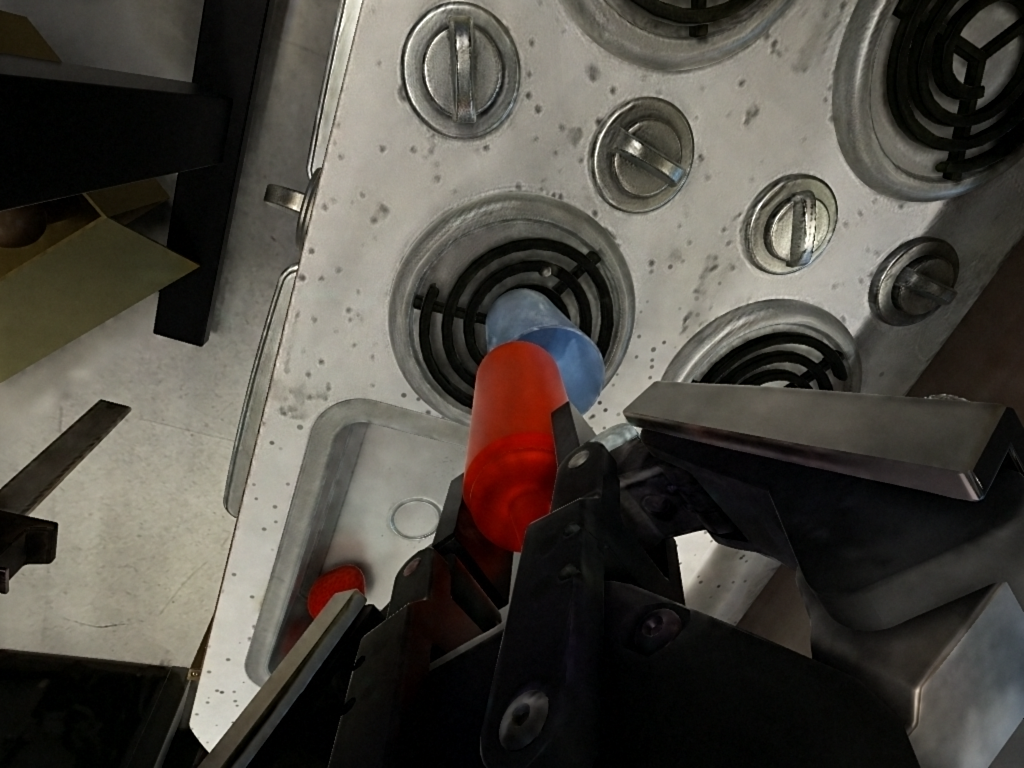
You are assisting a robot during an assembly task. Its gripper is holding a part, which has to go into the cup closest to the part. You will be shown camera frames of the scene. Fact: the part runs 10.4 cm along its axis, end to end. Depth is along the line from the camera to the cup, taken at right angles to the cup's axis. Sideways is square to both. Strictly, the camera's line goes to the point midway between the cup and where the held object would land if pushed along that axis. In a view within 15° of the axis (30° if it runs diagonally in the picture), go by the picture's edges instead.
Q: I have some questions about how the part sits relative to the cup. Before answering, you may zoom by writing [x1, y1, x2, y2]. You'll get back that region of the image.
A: [360, 210, 760, 610]
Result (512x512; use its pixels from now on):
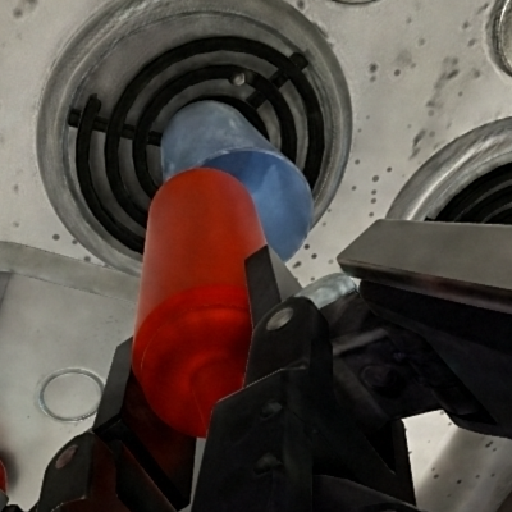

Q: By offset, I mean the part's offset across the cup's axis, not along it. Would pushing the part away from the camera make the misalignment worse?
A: No

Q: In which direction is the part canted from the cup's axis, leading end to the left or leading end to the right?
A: Right

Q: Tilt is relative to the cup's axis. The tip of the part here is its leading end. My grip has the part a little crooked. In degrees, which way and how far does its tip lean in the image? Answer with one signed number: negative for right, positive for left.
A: -5°

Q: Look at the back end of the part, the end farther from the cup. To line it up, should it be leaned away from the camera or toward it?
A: Away

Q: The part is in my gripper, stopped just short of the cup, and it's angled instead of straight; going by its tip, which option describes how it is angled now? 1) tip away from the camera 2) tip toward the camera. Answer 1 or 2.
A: 1
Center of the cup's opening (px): (241, 218)
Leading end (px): (202, 217)
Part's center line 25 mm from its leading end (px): (205, 249)
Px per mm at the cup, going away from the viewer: 2.7
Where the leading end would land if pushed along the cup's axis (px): (199, 210)
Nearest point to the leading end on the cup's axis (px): (244, 225)
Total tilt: 9 degrees
